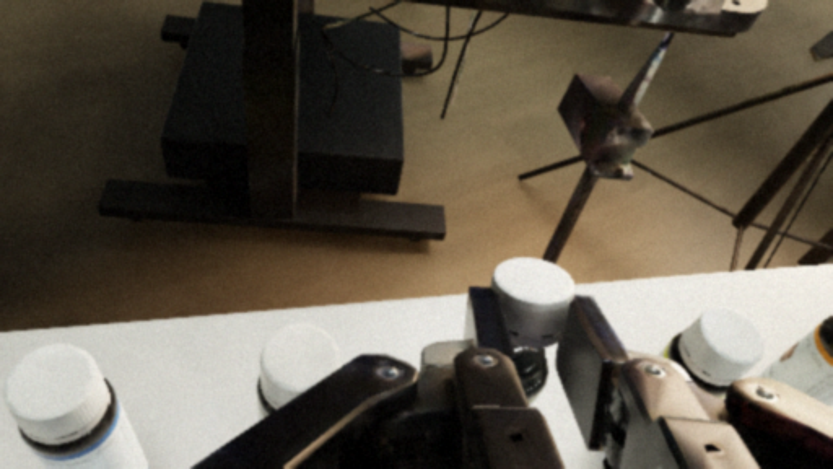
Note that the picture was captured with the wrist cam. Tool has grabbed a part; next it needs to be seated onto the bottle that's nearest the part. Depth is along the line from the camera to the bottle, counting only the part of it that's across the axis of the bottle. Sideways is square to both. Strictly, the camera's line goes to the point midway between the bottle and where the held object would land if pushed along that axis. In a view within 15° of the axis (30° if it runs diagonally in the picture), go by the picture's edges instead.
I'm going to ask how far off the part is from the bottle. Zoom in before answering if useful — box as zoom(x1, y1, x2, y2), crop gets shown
zoom(400, 250, 580, 430)
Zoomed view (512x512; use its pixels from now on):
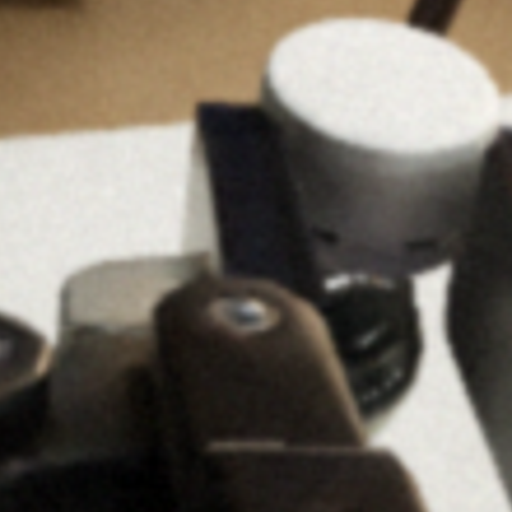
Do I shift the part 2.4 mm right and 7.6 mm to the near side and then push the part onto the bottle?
No. That move goes the wrong way. Tilt the part's upper end 14° right and 15° to the near side, pivoting on its leading end. Move the part 2.4 mm right and 7.6 mm to the far side. Then push it straight on.
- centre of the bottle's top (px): (341, 283)
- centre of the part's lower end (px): (358, 203)
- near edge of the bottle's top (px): (309, 341)
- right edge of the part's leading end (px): (471, 242)
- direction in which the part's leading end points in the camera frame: [-0.07, 0.85, 0.52]
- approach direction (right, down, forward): [-0.16, 0.62, 0.77]
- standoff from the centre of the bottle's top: 24.2 mm
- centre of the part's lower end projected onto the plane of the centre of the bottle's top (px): (290, 326)
